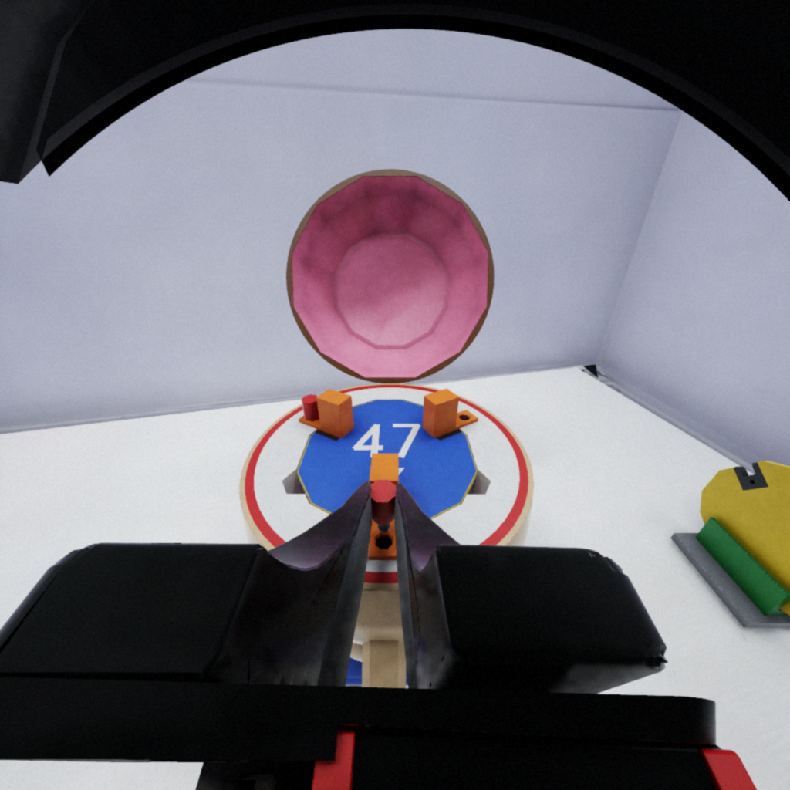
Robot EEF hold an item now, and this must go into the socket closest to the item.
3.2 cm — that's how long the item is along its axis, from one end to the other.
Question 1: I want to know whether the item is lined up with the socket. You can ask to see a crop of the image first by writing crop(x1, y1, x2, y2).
crop(320, 470, 430, 580)
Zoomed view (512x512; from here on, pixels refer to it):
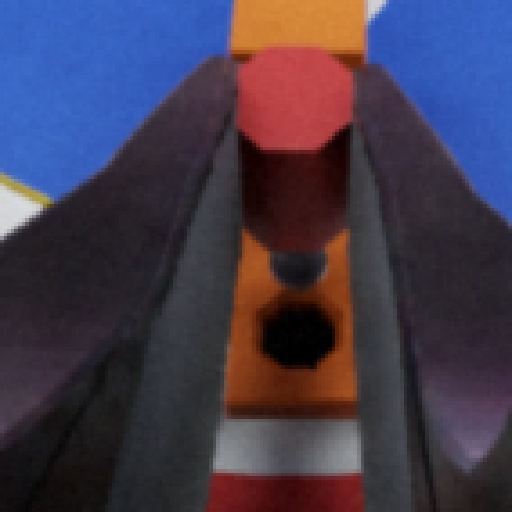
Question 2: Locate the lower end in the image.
[299, 283]
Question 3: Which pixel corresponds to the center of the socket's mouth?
[297, 329]
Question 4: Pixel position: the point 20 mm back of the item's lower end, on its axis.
[294, 169]
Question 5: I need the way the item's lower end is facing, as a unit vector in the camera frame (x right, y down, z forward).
[0.00, 0.81, 0.59]
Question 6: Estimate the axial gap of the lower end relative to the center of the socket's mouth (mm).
1.4
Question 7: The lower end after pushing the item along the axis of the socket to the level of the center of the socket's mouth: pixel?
[299, 291]
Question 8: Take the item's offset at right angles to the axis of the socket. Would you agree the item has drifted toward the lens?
No
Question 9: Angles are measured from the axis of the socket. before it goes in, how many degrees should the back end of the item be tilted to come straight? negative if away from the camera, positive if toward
-6°
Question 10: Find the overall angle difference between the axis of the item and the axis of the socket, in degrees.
6
